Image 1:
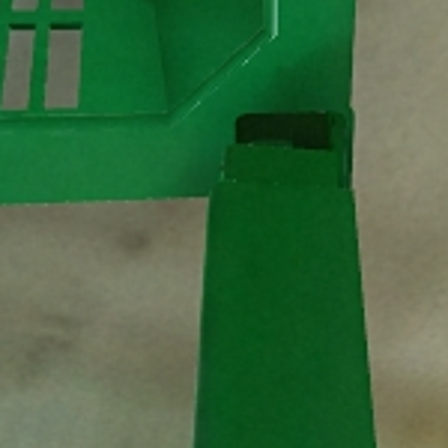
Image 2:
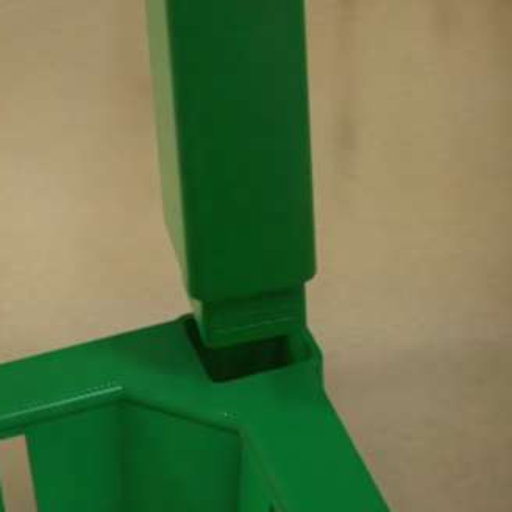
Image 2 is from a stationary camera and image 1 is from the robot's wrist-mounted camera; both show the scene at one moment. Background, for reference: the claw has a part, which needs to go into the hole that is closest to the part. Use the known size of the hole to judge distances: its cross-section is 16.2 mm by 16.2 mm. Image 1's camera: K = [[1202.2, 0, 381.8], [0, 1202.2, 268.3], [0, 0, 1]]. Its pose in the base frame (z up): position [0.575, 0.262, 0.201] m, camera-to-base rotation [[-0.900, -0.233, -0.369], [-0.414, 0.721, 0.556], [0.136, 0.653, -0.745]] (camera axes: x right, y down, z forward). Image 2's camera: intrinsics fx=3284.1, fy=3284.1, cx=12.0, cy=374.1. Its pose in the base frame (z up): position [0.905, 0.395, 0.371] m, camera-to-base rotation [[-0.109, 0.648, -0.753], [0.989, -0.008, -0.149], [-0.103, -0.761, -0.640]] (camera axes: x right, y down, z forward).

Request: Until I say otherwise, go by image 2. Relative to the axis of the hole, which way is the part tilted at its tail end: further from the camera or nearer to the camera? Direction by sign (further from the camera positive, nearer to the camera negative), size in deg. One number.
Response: -4
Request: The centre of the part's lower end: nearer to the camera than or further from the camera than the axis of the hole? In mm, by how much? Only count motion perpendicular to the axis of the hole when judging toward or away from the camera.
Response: 2.9 mm nearer
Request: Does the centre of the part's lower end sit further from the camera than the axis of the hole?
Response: No
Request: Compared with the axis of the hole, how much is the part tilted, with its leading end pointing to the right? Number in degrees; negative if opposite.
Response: 0
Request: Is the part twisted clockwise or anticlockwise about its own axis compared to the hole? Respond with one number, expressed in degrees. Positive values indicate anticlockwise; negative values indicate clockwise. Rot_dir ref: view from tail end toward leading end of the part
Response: -5
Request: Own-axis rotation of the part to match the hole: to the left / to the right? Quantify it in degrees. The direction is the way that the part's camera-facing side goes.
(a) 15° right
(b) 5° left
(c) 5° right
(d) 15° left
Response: c
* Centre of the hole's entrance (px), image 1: x=290, y=158
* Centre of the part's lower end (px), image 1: x=275, y=191
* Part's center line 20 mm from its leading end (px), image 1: x=276, y=282
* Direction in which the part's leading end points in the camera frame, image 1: [-0.07, -0.64, 0.76]
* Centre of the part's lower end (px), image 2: x=245, y=305
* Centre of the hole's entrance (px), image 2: x=247, y=339
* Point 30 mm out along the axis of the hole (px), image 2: x=235, y=180
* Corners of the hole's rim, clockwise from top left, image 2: x=180, y=320, x=280, y=295, x=315, y=358, x=212, y=384
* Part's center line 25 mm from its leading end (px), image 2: x=236, y=178
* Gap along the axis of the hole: 8.8 mm
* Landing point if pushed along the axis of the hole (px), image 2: x=248, y=351
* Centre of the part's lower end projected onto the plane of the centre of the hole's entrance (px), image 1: x=271, y=155
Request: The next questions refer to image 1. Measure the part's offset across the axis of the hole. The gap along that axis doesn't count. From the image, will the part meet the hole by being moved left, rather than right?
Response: No
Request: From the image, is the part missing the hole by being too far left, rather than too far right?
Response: Yes
